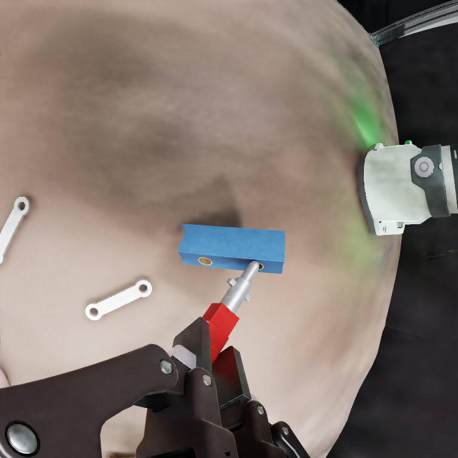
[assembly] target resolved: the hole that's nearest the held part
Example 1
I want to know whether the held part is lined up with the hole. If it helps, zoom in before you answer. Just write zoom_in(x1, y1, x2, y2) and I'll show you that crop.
zoom_in(210, 230, 310, 330)
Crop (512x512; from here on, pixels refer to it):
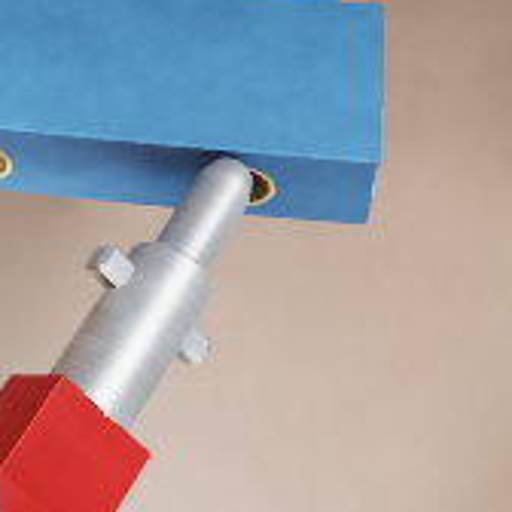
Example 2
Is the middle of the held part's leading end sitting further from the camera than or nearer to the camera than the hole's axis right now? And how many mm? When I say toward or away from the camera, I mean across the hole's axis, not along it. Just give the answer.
Nearer, 6.0 mm
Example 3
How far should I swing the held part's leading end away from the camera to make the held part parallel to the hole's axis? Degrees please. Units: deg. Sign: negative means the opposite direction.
-4
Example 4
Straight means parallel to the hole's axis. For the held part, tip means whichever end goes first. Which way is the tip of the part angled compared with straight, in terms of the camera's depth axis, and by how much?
Away from the camera, 4°
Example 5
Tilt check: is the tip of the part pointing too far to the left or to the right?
right
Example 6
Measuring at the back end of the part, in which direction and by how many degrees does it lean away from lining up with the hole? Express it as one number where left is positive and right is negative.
+20°
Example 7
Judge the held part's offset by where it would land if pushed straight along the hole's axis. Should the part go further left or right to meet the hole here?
right
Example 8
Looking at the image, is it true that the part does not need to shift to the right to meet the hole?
No
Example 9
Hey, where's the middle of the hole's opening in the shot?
[237, 186]
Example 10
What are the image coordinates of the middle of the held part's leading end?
[234, 170]
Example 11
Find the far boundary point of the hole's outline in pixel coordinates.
[235, 202]
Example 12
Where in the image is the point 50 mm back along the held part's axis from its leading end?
[41, 474]
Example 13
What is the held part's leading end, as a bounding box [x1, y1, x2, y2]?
[213, 153, 255, 186]
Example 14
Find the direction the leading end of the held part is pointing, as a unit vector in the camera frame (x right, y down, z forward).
[0.51, -0.64, 0.58]
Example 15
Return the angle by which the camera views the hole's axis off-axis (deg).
60 degrees
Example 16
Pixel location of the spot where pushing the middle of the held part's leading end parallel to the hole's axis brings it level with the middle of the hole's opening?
[235, 163]
